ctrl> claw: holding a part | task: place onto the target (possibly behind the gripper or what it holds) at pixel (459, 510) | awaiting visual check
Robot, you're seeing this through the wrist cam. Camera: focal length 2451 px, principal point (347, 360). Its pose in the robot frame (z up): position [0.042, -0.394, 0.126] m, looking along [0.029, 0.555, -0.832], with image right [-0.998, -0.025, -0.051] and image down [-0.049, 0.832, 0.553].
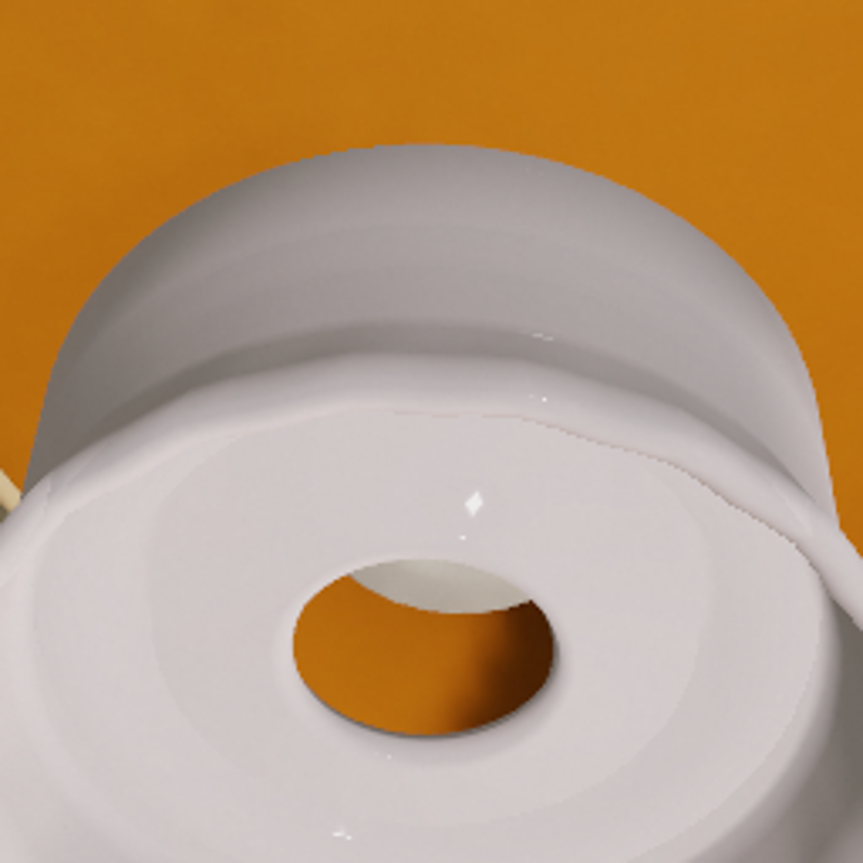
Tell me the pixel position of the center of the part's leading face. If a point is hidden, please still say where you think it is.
(428, 472)
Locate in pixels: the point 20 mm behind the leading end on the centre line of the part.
(419, 741)
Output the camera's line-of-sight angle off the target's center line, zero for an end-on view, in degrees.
37 degrees
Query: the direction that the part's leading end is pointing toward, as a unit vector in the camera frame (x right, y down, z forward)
[0.05, -0.59, 0.80]
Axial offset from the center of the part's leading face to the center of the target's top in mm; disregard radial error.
1.3 mm
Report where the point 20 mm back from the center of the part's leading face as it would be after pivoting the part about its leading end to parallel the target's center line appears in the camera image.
(418, 725)
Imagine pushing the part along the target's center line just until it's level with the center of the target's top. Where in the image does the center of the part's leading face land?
(428, 458)
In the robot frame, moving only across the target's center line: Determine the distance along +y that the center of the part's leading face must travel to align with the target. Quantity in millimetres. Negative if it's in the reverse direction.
+3.4
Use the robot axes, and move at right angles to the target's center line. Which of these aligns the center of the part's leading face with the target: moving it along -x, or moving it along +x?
-x
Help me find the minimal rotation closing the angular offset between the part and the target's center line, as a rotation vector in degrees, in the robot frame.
[3, 0, 0]
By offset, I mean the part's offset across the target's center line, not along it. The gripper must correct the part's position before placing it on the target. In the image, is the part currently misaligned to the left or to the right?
To the left
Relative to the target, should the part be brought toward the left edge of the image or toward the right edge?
It should be brought toward the right edge.
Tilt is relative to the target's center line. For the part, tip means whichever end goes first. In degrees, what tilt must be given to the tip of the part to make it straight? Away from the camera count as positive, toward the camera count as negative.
+3°
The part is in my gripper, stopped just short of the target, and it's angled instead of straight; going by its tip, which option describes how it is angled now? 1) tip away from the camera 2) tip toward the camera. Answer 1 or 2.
2
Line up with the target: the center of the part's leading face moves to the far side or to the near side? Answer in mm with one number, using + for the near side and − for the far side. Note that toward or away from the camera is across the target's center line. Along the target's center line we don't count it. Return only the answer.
-3.4
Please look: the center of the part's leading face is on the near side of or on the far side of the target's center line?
near side
